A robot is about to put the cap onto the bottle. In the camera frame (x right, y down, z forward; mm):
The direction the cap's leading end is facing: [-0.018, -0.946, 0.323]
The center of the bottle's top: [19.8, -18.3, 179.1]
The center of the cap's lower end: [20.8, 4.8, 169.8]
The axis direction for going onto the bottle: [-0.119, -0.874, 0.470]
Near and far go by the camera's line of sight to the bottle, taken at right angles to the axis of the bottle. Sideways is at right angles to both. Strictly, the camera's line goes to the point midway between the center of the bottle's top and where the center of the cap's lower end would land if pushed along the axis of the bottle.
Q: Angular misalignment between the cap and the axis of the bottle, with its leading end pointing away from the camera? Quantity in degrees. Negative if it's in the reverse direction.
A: -8.1
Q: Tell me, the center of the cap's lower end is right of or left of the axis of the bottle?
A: left
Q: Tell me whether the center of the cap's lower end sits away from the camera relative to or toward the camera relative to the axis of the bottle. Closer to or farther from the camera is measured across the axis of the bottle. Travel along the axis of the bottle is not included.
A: away
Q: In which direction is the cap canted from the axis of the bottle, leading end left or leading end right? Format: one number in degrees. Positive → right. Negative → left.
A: 7.5
